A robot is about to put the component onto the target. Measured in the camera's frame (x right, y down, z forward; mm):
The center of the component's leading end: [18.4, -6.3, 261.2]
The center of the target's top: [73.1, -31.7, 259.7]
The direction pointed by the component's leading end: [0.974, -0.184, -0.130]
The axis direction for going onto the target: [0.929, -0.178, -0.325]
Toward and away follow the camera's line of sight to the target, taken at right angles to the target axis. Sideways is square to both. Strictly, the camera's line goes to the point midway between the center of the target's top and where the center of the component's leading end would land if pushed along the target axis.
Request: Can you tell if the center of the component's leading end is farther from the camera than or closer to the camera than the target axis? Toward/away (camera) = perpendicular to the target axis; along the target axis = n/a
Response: Closer
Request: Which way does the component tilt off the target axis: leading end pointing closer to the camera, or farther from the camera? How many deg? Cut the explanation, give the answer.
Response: Farther, 11°
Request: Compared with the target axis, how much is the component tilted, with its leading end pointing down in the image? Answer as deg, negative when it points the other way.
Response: 1
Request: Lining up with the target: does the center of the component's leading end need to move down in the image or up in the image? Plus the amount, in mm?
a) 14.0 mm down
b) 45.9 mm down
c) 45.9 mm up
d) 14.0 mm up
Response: d
